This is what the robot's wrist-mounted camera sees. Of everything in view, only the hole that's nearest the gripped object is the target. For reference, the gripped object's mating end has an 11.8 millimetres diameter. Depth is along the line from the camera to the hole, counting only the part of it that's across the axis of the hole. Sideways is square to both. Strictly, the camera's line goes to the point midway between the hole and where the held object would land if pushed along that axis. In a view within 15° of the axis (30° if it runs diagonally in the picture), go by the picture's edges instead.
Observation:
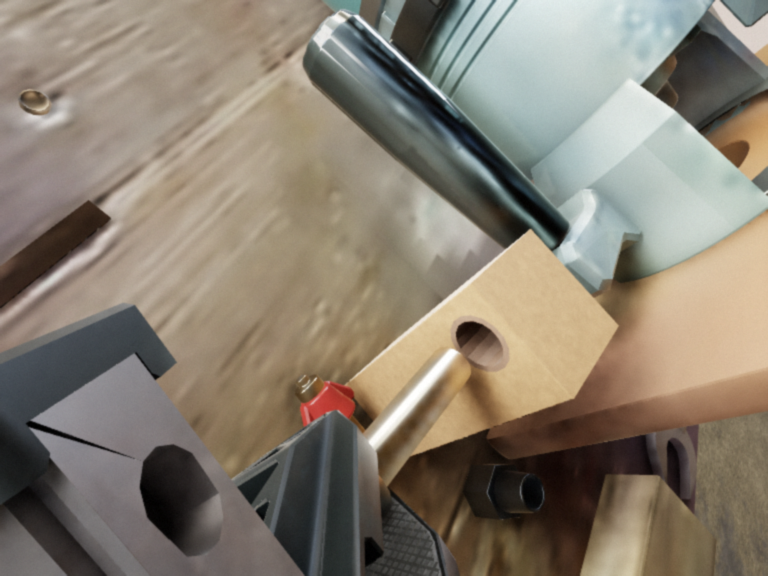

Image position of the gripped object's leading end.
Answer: x=453, y=363

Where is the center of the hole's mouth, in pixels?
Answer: x=478, y=344

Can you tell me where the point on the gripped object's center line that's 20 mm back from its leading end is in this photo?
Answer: x=414, y=410

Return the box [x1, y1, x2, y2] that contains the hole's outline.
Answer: [456, 321, 503, 366]

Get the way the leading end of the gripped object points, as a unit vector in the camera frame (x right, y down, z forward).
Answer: [0.59, -0.50, 0.63]

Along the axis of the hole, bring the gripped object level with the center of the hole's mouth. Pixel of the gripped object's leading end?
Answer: x=462, y=352

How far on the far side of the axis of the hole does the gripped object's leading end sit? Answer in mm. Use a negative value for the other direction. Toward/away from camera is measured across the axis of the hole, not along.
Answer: +7.4

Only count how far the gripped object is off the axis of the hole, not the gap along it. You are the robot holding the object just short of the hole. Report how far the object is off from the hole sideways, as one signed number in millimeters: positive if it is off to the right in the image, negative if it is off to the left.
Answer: -1.7 mm

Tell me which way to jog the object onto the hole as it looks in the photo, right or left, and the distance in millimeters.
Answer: Right, 1.7 millimeters
